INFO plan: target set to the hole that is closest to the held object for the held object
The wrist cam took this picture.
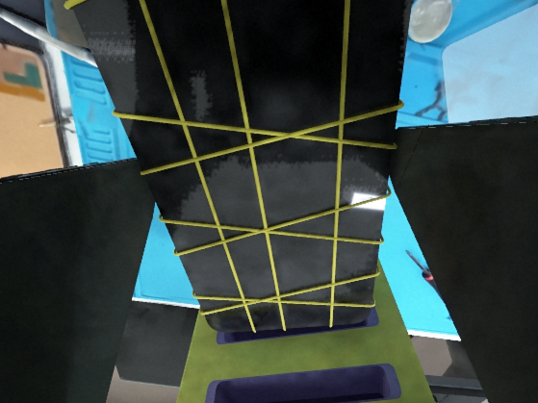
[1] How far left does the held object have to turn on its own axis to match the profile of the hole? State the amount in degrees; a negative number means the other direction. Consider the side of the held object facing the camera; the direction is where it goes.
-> 0
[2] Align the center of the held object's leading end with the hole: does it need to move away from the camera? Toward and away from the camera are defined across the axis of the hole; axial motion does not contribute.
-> yes
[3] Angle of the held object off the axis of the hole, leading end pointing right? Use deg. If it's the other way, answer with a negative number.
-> -5
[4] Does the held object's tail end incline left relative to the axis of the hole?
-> no
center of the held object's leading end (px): (289, 322)
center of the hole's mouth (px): (294, 323)
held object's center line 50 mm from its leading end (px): (278, 246)
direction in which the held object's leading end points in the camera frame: [0.11, 0.80, 0.58]
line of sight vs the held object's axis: 33°
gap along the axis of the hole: 18.6 mm
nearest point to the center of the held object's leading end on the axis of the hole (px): (288, 302)
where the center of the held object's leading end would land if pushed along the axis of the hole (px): (296, 342)
